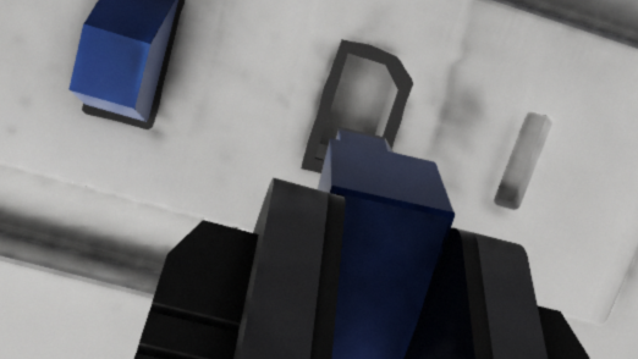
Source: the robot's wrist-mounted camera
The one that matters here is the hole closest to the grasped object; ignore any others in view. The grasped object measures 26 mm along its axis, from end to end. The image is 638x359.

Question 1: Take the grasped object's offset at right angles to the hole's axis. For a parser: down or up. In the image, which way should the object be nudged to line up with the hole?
up

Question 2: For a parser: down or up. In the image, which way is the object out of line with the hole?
down

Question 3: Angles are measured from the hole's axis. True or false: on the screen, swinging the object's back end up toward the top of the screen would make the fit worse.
False

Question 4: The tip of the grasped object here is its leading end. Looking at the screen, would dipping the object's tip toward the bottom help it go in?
Yes

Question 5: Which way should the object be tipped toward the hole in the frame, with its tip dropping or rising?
dropping

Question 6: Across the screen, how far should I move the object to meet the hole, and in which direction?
1.8 mm to the right

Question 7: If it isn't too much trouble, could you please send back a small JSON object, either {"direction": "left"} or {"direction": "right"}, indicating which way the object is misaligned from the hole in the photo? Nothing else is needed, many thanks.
{"direction": "left"}

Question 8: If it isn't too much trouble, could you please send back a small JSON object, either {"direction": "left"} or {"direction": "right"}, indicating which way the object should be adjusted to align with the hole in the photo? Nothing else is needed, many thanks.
{"direction": "right"}
